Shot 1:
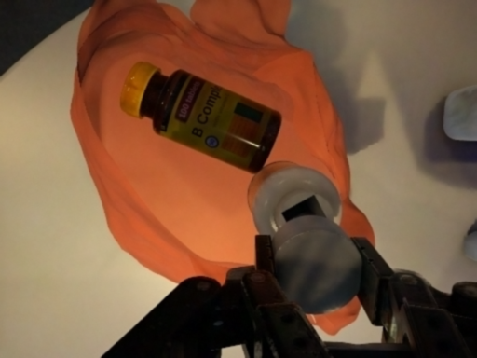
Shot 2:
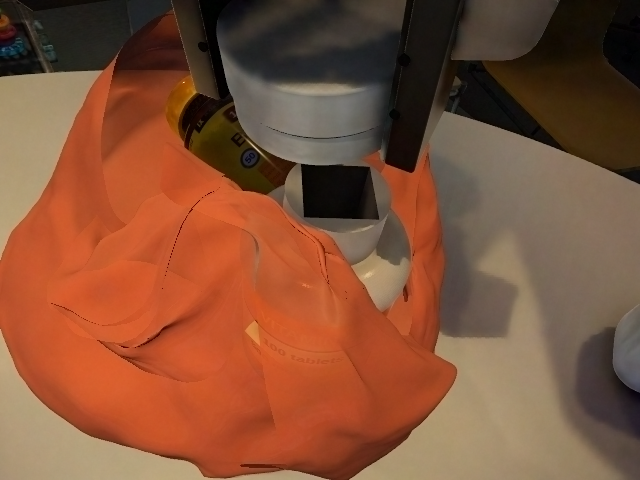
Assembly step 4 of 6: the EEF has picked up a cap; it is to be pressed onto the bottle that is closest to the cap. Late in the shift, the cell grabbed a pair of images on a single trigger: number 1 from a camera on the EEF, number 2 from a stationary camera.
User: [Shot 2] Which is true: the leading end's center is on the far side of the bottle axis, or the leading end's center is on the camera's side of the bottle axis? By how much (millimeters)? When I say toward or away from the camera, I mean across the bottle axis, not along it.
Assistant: camera's side, 6.4 mm
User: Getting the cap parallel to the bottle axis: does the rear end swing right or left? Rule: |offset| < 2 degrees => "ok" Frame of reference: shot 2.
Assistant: right
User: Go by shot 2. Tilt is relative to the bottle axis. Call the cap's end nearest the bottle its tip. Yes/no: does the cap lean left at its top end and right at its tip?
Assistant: yes
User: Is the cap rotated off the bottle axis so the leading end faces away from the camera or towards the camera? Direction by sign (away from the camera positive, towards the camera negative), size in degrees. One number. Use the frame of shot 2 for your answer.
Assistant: +7.5
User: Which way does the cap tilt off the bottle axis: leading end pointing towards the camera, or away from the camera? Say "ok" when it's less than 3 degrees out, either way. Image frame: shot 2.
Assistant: away
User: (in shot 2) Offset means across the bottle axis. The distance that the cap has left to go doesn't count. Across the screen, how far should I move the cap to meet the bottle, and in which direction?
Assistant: 8.3 mm to the right
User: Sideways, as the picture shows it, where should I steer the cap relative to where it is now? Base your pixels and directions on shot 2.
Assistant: Further right
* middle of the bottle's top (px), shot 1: [306, 219]
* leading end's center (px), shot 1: [309, 253]
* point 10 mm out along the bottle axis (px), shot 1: [310, 223]
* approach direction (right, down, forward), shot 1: [-0.04, -0.10, 0.99]
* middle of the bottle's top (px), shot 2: [338, 190]
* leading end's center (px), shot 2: [322, 98]
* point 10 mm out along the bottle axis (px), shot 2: [344, 164]
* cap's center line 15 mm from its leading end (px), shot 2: [322, 37]
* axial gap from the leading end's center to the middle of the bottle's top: 33.9 mm
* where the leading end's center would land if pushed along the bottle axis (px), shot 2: [306, 201]
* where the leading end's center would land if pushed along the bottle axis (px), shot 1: [295, 234]
